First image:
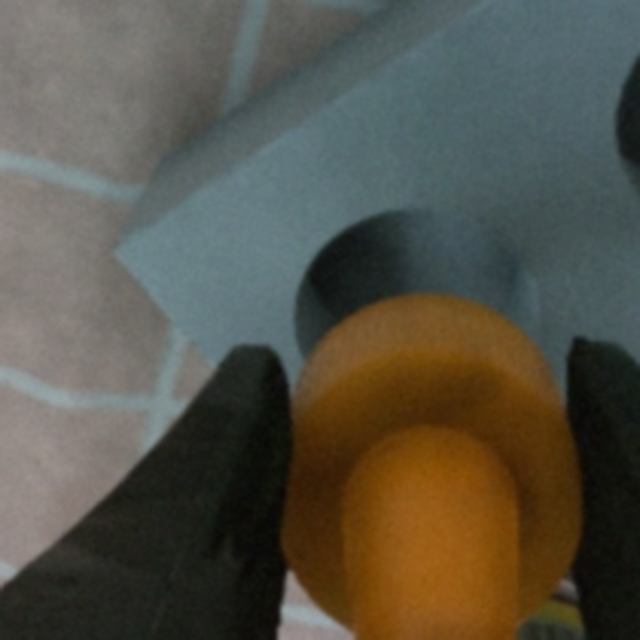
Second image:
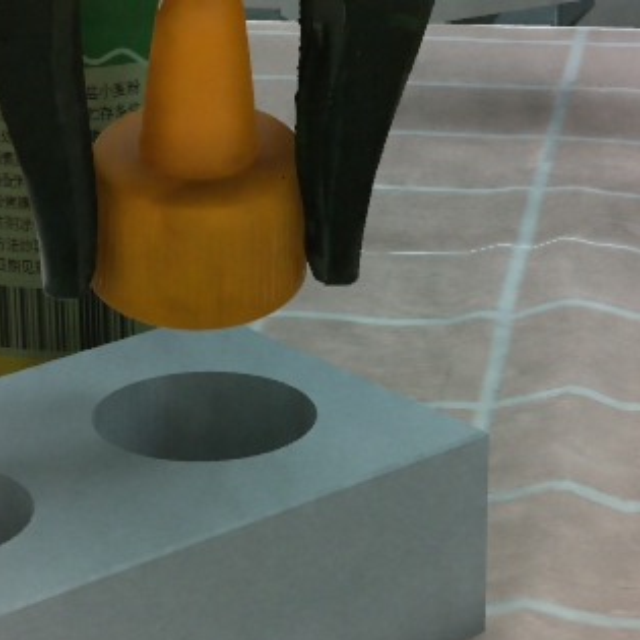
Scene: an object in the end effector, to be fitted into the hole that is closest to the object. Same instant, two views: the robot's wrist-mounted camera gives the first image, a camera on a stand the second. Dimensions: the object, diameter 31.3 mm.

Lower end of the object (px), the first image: (426, 427)
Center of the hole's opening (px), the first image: (416, 320)
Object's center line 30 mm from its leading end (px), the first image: (435, 571)
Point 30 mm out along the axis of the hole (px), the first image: (423, 467)
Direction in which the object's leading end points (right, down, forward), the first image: [0.00, -0.08, 1.00]
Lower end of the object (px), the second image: (196, 269)
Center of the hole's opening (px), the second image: (204, 414)
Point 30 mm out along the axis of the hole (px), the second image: (199, 219)
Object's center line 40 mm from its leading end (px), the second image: (196, 19)
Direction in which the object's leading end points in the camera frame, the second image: [-0.01, 0.80, 0.59]
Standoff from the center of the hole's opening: 22.3 mm
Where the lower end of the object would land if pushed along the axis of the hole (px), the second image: (200, 413)
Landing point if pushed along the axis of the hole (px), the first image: (420, 324)
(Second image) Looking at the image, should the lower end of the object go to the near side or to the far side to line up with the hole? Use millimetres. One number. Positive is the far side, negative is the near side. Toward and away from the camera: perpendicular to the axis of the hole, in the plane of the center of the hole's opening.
-0.5
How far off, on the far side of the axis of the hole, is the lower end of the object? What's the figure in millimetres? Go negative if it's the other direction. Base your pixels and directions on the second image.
0.5
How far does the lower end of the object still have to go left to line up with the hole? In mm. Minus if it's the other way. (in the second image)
-0.6
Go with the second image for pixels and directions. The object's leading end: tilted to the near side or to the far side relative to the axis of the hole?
Far side
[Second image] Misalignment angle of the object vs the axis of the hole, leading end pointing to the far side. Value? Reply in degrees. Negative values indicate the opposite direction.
13
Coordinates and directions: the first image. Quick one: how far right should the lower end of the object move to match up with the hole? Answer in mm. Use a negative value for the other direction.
-0.5
